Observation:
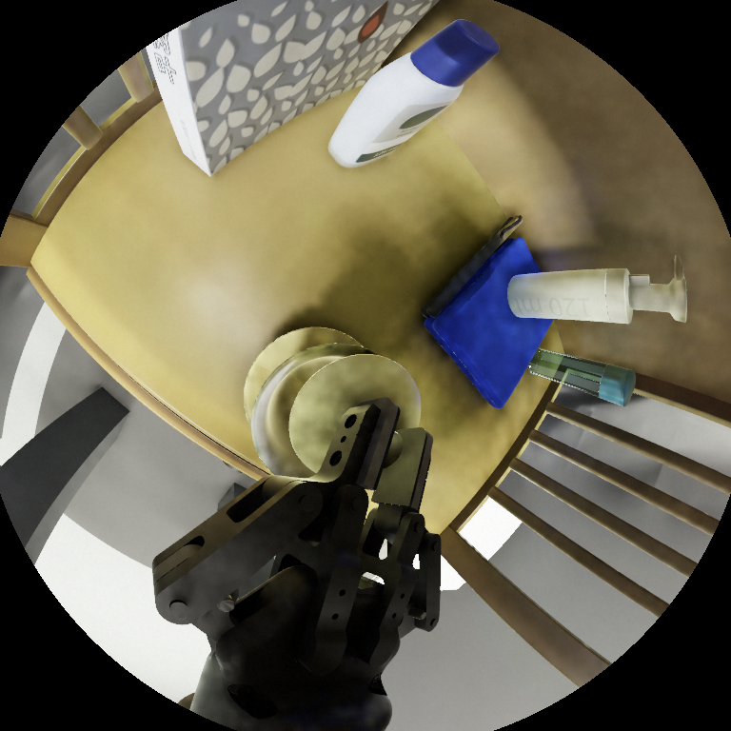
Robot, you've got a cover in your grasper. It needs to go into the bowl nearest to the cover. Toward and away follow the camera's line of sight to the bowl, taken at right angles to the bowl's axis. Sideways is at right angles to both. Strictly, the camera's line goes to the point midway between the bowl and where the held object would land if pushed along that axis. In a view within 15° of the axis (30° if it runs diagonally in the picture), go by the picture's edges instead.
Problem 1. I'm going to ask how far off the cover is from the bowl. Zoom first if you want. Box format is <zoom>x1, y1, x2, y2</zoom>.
<zoom>140, 230, 440, 530</zoom>
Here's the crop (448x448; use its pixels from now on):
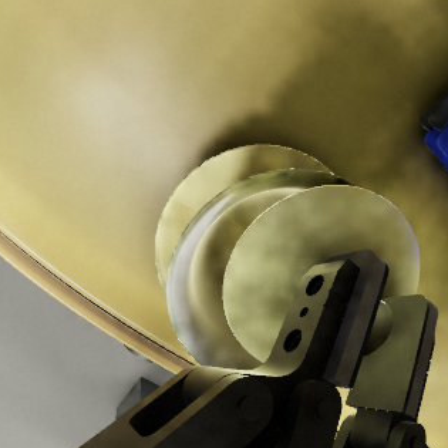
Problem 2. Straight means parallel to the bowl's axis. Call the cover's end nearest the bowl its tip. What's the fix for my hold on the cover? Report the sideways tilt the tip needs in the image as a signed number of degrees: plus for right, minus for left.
-2.1°
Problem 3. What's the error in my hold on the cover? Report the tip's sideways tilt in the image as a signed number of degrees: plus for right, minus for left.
2.1°
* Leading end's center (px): [328, 287]
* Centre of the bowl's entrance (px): [290, 291]
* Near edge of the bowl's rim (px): [219, 201]
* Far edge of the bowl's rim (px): [345, 356]
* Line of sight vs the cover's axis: 33.6 degrees
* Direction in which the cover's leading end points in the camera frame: [-0.36, -0.25, 0.90]
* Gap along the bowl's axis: 6.6 mm
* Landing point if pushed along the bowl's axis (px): [321, 280]
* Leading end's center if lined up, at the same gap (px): [295, 299]
